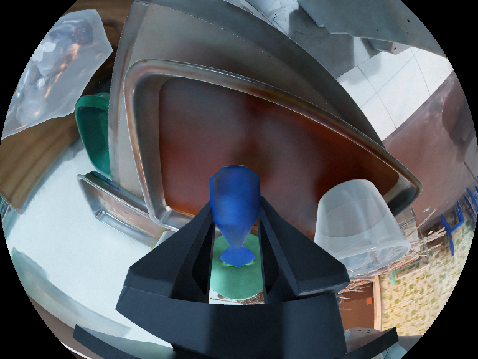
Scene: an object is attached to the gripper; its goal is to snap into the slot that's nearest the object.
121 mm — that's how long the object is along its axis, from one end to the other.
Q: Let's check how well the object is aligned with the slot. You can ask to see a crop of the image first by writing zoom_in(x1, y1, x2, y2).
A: zoom_in(170, 150, 300, 280)
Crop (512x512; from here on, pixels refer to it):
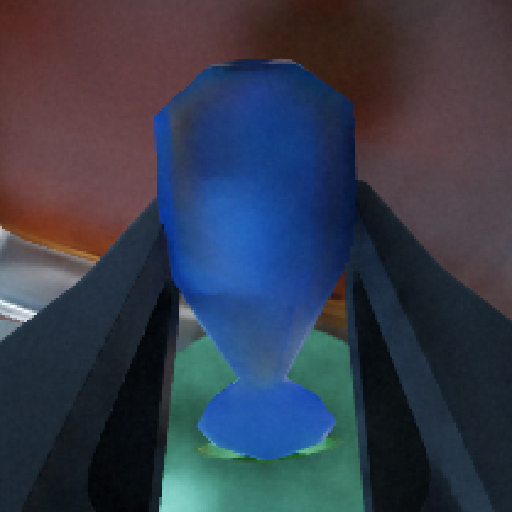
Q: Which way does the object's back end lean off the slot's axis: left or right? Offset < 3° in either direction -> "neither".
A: neither
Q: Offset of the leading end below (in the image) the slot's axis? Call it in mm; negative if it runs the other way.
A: 3.7
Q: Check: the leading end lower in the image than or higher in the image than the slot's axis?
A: Lower
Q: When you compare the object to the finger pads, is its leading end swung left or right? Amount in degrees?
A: Right, 1°
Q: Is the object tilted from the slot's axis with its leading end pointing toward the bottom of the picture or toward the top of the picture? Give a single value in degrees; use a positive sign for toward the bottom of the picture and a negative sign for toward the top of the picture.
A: 9
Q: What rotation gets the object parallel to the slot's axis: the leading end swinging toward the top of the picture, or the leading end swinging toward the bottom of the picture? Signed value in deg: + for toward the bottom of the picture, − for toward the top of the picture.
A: -9
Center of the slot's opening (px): [267, 447]
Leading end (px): [268, 455]
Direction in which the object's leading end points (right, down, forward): [0.01, 0.79, 0.62]
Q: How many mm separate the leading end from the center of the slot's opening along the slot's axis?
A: Hard to tell when looking along the axis: roughly 0 to 14 mm. A side view would help.
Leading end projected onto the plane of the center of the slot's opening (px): [269, 460]
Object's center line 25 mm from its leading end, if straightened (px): [265, 430]
